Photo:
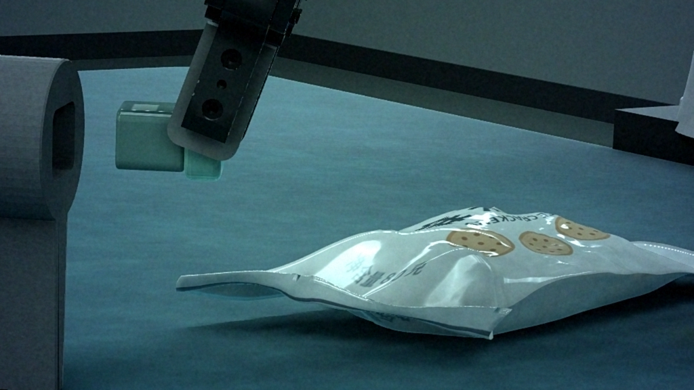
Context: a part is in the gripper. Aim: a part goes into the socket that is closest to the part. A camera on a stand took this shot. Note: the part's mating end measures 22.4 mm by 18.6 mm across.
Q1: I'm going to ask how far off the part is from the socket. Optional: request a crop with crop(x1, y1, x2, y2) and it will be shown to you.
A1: crop(10, 20, 200, 210)
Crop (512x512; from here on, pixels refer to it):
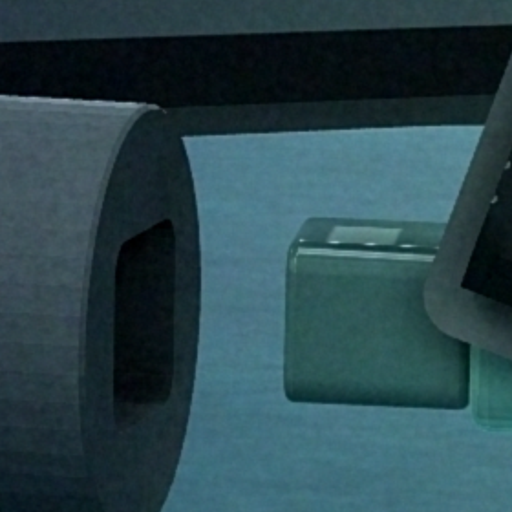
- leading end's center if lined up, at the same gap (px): [289, 333]
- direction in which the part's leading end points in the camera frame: [-1.00, -0.05, 0.01]
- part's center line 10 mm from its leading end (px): [382, 312]
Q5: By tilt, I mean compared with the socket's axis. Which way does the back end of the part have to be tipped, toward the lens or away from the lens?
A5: Toward the lens
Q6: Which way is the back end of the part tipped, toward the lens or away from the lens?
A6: Away from the lens
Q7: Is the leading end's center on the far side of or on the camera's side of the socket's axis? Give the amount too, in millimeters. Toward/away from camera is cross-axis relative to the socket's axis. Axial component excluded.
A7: far side, 1.5 mm
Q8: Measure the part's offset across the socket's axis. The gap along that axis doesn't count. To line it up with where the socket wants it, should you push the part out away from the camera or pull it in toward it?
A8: Pull in
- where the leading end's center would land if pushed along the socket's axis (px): [149, 299]
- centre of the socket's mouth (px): [144, 324]
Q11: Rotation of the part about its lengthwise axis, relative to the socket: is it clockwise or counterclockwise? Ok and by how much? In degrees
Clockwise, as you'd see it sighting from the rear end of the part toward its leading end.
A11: 0°
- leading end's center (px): [293, 308]
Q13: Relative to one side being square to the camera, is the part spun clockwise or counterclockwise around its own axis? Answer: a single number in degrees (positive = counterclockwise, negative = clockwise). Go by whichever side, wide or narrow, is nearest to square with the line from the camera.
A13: 10
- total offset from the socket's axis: 3.2 mm
